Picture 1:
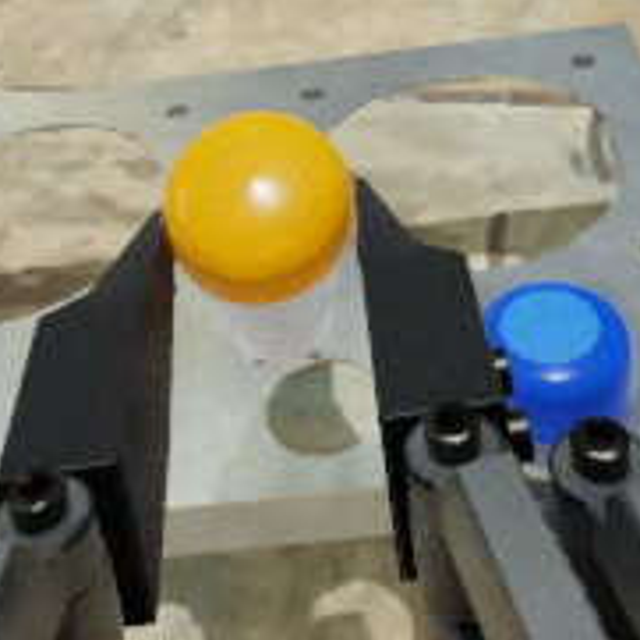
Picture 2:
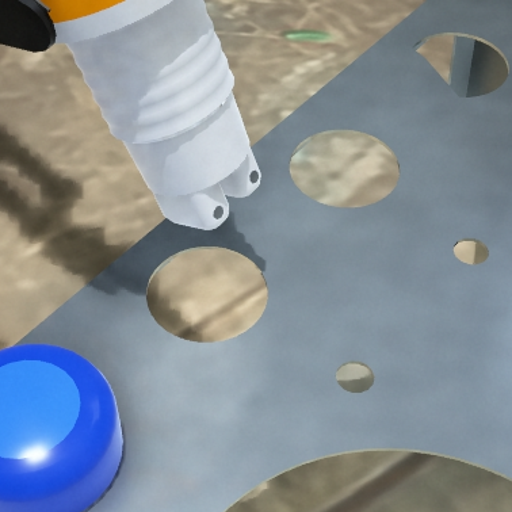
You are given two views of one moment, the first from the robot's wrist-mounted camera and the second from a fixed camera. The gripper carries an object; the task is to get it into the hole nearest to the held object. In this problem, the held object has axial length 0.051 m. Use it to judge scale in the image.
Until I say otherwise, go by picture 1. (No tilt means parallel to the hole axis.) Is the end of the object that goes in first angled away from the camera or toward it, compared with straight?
away

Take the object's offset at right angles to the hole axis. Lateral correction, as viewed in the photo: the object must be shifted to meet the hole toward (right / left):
Right

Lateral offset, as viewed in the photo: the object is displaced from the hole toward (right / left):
Left

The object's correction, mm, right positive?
4.3 mm
